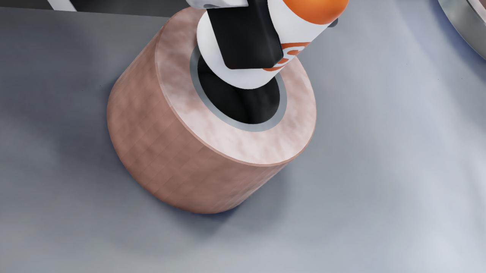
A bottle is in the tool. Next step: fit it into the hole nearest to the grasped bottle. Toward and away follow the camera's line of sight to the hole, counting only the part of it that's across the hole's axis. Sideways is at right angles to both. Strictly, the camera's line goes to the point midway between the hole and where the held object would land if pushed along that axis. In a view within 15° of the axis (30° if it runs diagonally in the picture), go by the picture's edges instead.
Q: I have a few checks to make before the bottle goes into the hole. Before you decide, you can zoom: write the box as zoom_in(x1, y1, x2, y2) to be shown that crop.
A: zoom_in(130, 0, 310, 180)
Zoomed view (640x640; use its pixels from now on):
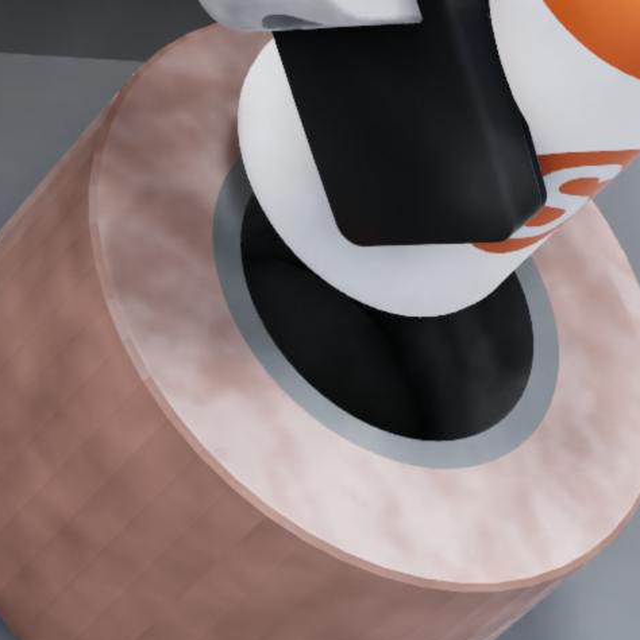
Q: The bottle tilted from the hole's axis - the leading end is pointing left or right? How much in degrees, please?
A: 4° left
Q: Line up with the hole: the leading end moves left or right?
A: Right
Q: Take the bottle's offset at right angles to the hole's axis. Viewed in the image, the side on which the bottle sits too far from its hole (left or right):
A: Left
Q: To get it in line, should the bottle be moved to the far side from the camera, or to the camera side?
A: To the camera side, 7 mm.
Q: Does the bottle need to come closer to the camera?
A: Yes.
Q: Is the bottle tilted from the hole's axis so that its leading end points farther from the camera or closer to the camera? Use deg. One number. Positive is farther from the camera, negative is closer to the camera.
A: 2
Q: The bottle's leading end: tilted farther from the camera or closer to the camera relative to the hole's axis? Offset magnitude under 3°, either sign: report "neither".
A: neither
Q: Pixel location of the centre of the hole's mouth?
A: (389, 291)
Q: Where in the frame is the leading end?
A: (372, 174)
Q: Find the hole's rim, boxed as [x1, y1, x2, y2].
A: [241, 147, 532, 441]
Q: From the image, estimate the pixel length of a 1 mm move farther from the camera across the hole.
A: 6.7
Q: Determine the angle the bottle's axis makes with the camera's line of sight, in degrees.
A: 45
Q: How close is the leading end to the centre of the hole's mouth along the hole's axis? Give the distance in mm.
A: 3 mm
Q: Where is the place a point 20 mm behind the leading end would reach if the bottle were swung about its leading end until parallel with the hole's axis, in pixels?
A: (473, 69)
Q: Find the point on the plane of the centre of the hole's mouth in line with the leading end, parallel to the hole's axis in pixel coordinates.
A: (355, 191)
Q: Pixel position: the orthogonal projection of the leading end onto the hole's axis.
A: (406, 275)
